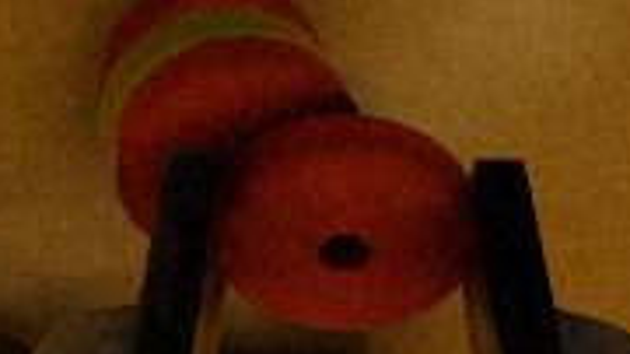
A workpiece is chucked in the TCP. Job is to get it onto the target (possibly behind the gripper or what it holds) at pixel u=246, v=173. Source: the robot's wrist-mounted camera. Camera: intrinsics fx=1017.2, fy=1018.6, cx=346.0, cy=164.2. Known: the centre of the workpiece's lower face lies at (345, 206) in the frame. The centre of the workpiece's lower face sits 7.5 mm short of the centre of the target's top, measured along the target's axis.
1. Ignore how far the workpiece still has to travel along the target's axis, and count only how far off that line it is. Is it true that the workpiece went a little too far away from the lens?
Yes
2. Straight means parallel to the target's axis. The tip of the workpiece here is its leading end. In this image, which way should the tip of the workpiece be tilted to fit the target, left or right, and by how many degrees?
Left, 15.5 degrees
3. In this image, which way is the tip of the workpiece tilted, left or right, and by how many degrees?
Right, 15.5 degrees
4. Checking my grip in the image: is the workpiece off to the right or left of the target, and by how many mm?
Right, 12.1 mm
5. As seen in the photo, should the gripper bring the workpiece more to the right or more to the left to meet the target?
It should bring it more to the left.
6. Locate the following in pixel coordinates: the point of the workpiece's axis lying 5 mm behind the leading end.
(345, 231)
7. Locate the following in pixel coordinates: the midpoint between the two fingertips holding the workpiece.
(345, 200)
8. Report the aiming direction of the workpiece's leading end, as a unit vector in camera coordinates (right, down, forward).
[0.00, -0.69, 0.72]
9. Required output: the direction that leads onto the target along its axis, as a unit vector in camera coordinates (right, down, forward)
[-0.26, -0.60, 0.76]
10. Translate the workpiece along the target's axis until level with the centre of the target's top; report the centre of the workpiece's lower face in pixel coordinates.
(332, 175)
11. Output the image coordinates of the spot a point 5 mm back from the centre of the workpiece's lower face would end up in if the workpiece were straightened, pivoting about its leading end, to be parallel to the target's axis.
(354, 228)
